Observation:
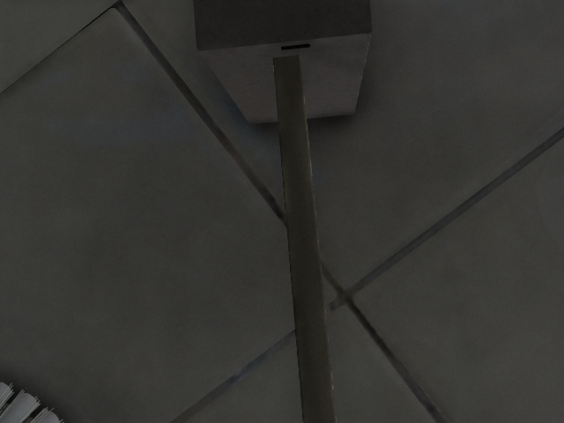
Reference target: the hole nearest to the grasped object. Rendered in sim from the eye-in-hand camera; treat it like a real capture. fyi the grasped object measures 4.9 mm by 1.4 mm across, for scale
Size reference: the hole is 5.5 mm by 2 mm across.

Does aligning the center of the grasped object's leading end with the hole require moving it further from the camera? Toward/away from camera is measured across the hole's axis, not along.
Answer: yes
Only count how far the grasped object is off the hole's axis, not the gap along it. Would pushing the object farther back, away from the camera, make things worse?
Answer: No
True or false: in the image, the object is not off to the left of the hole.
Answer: False
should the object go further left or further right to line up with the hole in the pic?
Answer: further right
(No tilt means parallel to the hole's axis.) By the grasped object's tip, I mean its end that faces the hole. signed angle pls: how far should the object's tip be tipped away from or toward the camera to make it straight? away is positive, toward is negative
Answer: -14°
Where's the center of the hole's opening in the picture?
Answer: (295, 46)
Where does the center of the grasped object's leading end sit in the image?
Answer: (286, 58)
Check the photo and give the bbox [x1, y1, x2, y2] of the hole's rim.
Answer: [279, 43, 310, 50]
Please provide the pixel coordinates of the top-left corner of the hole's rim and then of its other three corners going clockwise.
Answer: (279, 46), (310, 43), (310, 47), (280, 50)
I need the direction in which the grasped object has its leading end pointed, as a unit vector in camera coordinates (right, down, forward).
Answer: [-0.08, -0.95, 0.29]
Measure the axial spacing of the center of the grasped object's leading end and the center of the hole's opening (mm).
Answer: 3.3 mm
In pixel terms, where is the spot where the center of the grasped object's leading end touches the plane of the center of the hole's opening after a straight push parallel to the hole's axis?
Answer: (285, 39)
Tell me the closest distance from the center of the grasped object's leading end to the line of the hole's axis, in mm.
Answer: 4.6 mm
